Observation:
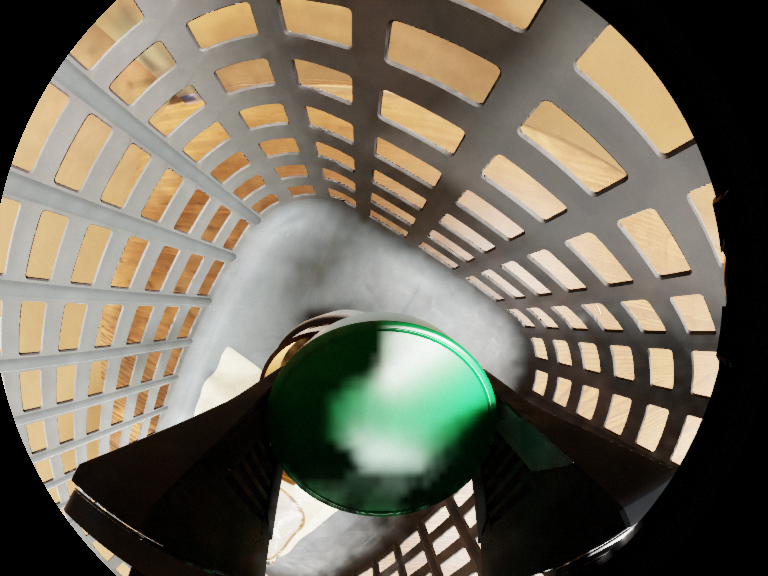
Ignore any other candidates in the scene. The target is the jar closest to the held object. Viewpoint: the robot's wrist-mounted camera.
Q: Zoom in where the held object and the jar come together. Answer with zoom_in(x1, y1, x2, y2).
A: zoom_in(130, 190, 500, 560)
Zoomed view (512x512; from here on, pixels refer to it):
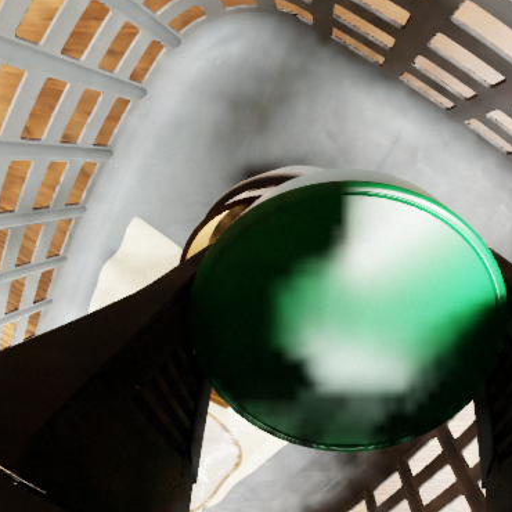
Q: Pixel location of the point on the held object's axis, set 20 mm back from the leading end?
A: [349, 344]
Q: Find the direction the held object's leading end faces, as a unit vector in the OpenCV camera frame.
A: [-0.03, 0.00, 1.00]
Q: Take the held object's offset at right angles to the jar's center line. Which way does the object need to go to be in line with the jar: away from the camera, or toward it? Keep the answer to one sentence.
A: It needs to go away from the camera.
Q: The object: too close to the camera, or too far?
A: Too close
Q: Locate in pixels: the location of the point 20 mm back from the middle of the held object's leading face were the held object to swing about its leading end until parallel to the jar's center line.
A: [349, 342]
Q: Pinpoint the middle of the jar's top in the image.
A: [275, 298]
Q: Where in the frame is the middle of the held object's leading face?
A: [347, 302]
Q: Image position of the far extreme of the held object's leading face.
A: [324, 402]
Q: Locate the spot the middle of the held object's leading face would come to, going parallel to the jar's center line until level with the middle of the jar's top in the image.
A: [346, 287]
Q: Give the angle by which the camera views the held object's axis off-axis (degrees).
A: 26 degrees
